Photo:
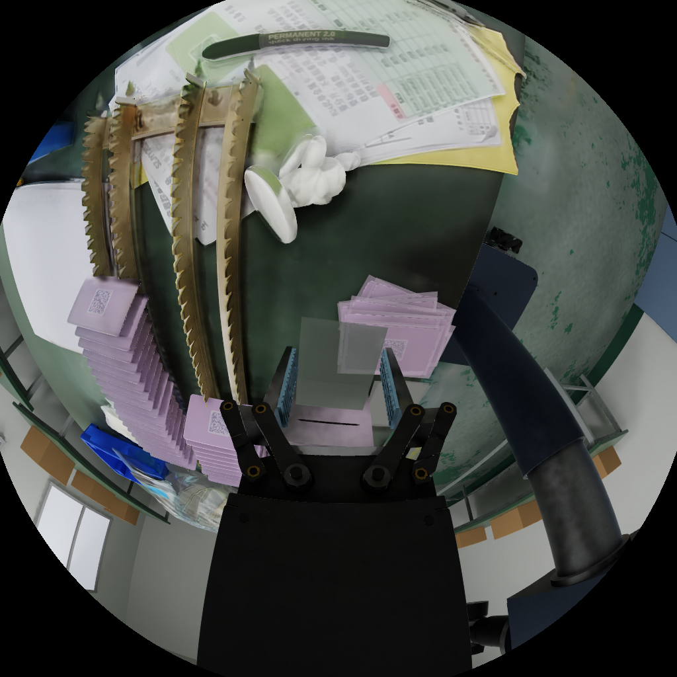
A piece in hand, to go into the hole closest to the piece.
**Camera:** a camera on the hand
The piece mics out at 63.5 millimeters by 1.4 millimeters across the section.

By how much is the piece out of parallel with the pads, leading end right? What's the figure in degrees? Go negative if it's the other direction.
-8
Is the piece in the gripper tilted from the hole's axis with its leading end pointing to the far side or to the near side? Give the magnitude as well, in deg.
4° to the near side
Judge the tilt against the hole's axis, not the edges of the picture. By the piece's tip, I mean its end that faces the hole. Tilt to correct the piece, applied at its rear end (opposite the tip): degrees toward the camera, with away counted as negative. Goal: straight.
4°
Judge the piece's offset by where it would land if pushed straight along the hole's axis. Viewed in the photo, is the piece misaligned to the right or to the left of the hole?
Left
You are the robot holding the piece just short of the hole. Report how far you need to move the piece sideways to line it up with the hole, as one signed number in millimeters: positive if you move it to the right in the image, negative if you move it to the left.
+2.3 mm
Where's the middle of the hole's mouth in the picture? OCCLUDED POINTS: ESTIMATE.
(328, 422)
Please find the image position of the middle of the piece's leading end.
(329, 407)
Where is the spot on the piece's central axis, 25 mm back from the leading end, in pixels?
(333, 388)
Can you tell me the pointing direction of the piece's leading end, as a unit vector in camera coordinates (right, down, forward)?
[-0.15, 0.84, 0.52]
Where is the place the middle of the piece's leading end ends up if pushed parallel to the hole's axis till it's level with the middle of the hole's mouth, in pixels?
(326, 422)
